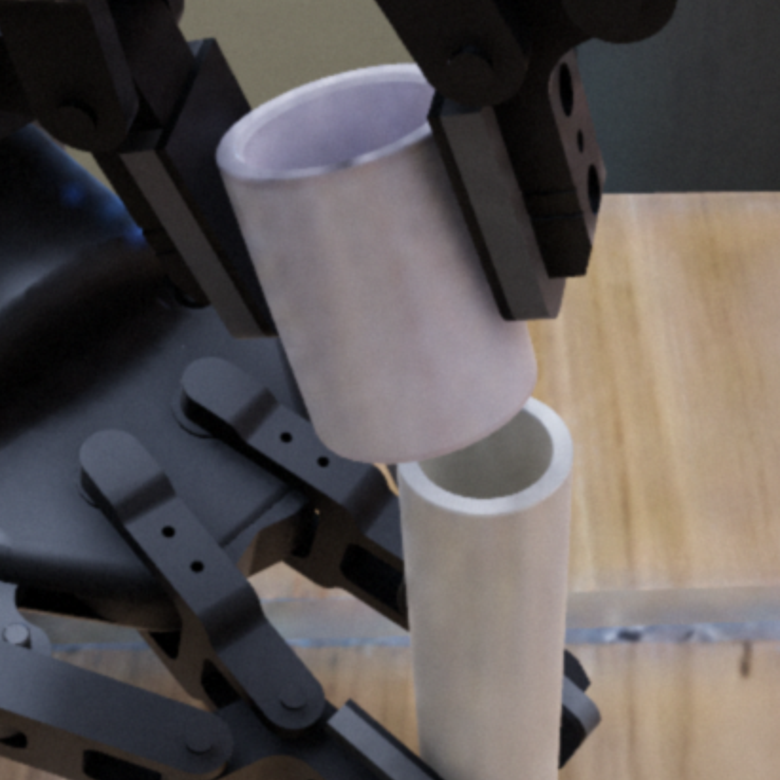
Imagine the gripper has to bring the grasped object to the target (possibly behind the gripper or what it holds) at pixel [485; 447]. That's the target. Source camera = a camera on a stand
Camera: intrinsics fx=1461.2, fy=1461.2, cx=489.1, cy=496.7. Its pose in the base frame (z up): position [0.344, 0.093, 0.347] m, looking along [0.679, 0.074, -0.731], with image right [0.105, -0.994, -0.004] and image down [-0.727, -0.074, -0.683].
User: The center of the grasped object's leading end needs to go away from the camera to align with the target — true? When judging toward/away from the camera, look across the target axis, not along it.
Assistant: No
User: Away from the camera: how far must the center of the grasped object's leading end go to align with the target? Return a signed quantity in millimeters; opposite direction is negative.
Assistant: -2.0
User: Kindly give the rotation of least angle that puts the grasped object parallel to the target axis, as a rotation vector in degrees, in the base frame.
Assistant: [14, -9, 0]
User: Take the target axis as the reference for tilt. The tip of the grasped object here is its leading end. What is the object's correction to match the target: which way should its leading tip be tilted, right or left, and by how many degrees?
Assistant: Left, 13 degrees
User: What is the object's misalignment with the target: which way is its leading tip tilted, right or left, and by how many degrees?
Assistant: Right, 13 degrees
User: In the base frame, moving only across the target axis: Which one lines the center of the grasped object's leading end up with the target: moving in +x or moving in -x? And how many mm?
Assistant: -x, 0.7 mm
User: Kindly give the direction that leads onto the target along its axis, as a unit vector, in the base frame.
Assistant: [0.00, 0.00, -1.00]
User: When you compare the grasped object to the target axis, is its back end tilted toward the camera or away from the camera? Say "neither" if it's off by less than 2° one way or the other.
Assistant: Away
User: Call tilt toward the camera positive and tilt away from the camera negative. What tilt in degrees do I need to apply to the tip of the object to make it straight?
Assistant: -11°
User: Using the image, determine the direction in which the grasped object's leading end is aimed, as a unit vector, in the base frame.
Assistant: [-0.15, -0.24, -0.96]
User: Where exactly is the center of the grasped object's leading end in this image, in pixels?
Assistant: [425, 395]
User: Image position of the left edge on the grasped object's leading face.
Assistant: [315, 419]
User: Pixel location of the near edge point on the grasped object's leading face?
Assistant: [420, 462]
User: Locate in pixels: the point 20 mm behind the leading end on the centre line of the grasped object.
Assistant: [389, 277]
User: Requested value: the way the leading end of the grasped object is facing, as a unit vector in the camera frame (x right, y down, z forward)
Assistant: [0.23, 0.78, 0.58]
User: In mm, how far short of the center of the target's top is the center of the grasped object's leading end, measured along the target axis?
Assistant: 9.1 mm
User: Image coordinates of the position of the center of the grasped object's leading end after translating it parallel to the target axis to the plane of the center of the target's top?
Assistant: [427, 439]
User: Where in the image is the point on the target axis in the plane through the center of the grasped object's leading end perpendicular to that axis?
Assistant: [484, 403]
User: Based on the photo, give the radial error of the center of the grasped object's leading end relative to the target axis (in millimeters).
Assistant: 8.8 mm
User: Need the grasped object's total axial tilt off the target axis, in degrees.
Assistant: 16°
